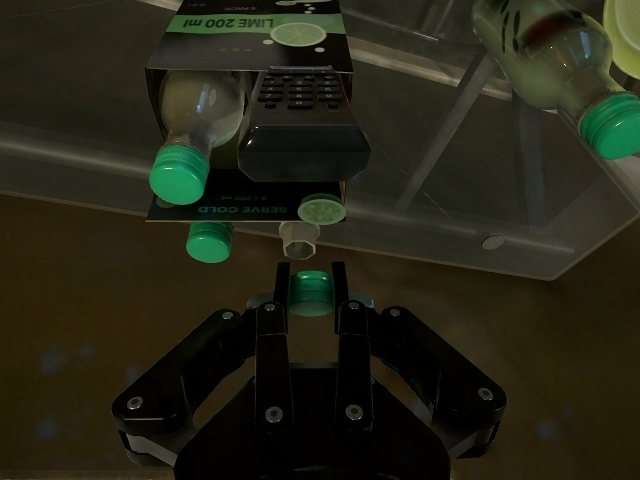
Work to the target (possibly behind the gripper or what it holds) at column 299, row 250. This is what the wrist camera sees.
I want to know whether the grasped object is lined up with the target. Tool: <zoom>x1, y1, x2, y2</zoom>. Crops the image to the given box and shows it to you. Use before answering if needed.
<zoom>220, 180, 370, 330</zoom>
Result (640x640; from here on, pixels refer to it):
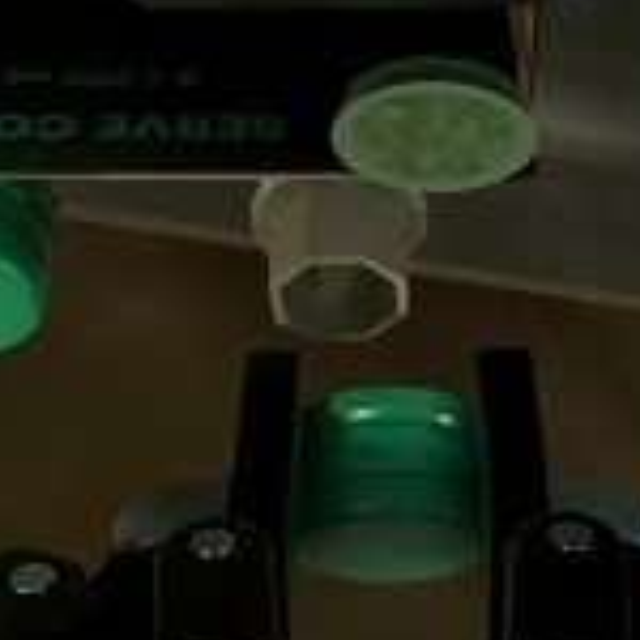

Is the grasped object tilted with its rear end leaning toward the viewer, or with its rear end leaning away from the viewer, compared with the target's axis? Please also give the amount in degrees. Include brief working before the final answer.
If it were straight, the grasped object would be seen about 56° from end-on
It's seen about 65° from end-on
Its rear end leans 65 - 56 = 9° away from the viewer, so its leading end points toward the viewer
So: Away, 9°

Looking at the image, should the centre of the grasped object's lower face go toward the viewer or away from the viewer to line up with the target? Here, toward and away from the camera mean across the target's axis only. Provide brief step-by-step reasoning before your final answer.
Leading end at [388, 429], target at [339, 299]
Gap along the axis ≈ 24.4 mm
Pushed straight on, it lands at [385, 282]
Its miss has a component of 16.9 px toward the viewer
Scale that way ≈ 4.43 px/mm
Offset = 16.9 / 4.43 = 3.8 mm
So: Away
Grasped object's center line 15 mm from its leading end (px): [389, 538]
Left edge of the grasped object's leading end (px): [289, 429]
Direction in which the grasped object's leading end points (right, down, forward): [-0.02, -0.85, 0.52]
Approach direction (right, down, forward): [-0.03, -0.77, 0.64]
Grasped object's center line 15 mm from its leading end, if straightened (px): [390, 530]
